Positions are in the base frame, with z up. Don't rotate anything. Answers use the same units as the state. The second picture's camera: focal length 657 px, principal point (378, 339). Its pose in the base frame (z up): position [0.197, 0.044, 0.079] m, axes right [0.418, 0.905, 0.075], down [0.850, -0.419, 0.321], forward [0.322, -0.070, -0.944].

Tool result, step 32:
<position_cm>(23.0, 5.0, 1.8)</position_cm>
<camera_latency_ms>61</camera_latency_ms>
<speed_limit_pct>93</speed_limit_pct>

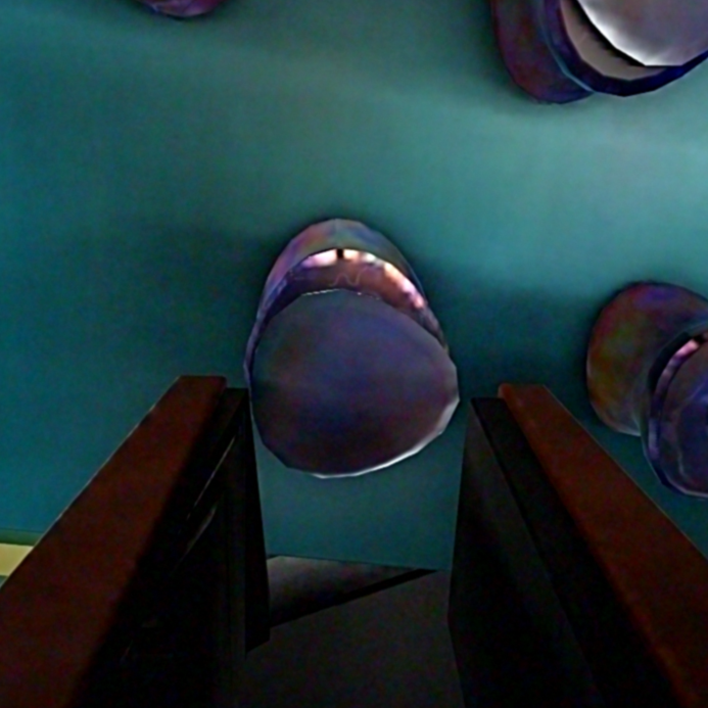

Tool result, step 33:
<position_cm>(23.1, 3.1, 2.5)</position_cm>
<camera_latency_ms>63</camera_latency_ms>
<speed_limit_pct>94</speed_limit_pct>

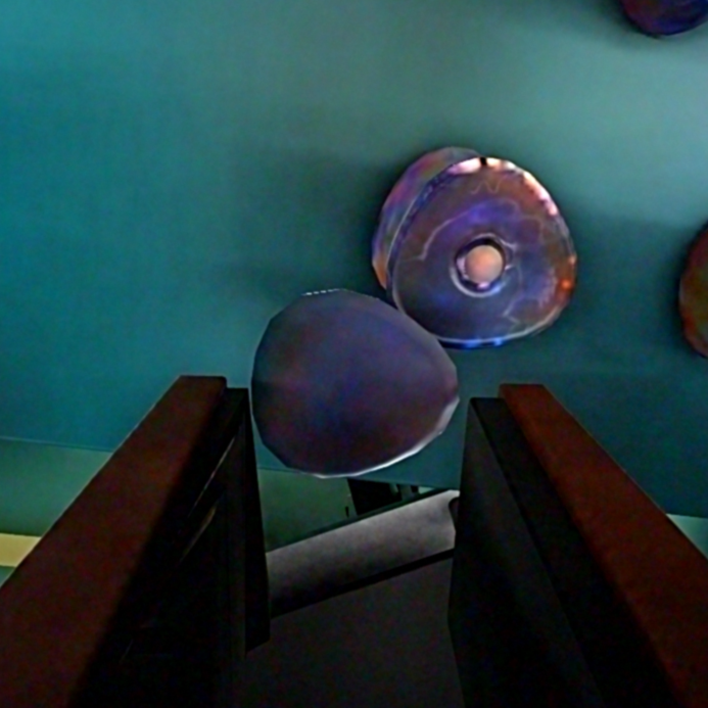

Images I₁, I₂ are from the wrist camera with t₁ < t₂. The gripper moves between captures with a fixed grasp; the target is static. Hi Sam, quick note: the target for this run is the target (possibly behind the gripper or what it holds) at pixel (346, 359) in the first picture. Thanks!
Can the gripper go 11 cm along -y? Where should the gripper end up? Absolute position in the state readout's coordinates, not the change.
(23.1, -7.9, 2.5)
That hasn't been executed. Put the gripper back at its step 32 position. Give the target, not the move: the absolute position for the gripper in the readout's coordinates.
(23.0, 5.0, 1.8)
